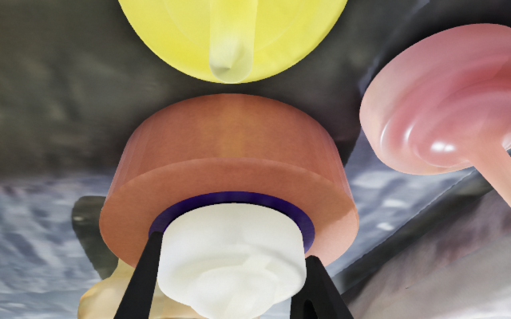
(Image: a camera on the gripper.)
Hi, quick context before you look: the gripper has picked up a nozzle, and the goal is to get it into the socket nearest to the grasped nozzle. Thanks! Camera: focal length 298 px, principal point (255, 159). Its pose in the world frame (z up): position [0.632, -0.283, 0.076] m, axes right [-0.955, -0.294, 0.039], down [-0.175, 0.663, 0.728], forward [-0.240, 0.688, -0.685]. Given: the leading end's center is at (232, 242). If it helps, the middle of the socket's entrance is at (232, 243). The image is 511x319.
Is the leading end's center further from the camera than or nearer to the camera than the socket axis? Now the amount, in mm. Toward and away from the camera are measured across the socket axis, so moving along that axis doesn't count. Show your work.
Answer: Leading end at (232, 242), socket at (232, 243)
Gap along the axis ≈ 1.0 mm
Pushed straight in, it lands at (232, 240)
Its miss has a component of 3.1 px nearer to the camera
Scale that way ≈ 1.22 px/mm
Offset = 3.1 / 1.22 = 2.5 mm
Final answer: nearer, 2.5 mm

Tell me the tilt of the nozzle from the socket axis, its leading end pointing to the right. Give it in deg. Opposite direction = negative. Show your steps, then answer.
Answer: Leading end at (232, 242)
20 mm back along its center line: (232, 296)
If it were straight, that would be at (232, 296)
The difference has a component of 0.3 px to the right
At about 2.9 px/mm, that's 0.3 / 2.9 = 0.1 mm
Its rear end leans asin(0.1 / 20) = 0° that way
Final answer: 0

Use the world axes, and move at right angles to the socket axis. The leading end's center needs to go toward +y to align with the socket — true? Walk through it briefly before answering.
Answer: Move to the right ≈ 0.0 mm, along [-0.97, -0.23, 0.00]
Move further from the camera ≈ 2.6 mm, along [-0.23, 0.97, 0.00]
y: 0.0 × -0.23 + 2.6 × 0.97 = 2.5 mm
Final answer: yes

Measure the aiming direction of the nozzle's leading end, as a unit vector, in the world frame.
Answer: [0.01, 0.00, -1.00]

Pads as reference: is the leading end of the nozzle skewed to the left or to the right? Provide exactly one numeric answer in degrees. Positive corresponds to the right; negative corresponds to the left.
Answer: 0

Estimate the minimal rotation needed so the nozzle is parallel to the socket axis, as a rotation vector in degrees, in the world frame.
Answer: [0, 0, 0]

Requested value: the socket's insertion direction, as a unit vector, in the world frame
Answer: [0.00, 0.00, -1.00]

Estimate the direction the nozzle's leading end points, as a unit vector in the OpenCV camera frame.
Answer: [-0.04, -0.73, 0.68]
